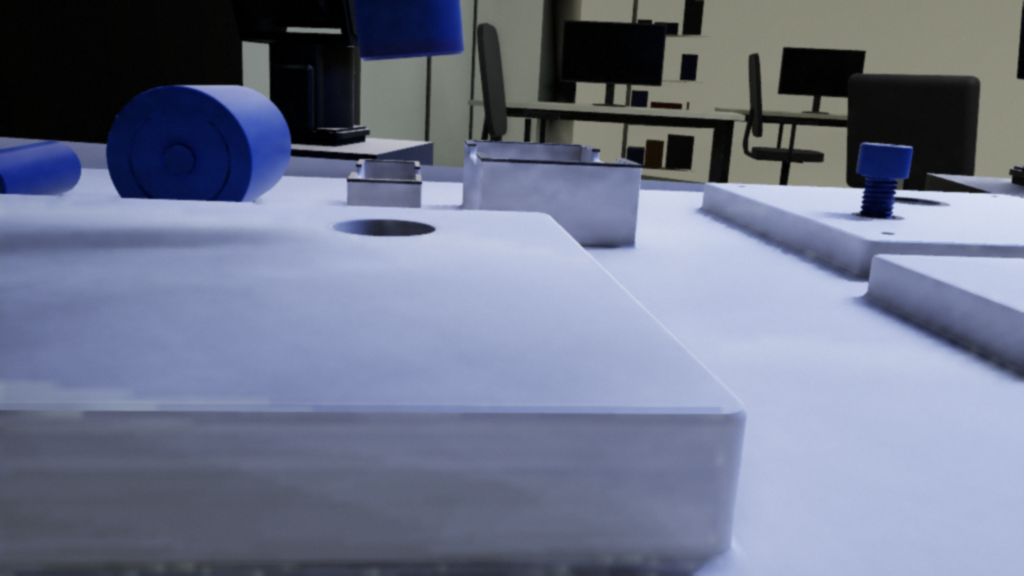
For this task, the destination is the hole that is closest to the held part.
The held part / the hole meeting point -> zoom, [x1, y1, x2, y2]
[170, 0, 550, 380]
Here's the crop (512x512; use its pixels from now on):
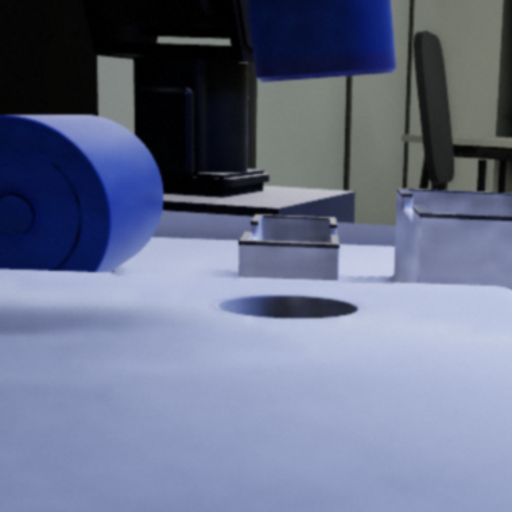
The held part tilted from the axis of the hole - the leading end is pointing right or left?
right
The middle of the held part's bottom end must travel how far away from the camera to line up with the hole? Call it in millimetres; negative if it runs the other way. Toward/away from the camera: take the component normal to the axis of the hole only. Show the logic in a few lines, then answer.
Leading end at (327, 77), hole at (288, 305)
Gap along the axis ≈ 27.2 mm
Pushed straight in, it lands at (321, 312)
Its miss has a component of 5.3 px toward the camera
Scale that way ≈ 1.38 px/mm
Offset = 5.3 / 1.38 = 3.8 mm
Final answer: 3.8
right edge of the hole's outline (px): (357, 307)
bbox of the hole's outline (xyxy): [218, 295, 356, 318]
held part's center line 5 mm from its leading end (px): (322, 31)
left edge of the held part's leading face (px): (256, 82)
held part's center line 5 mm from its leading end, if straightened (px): (328, 32)
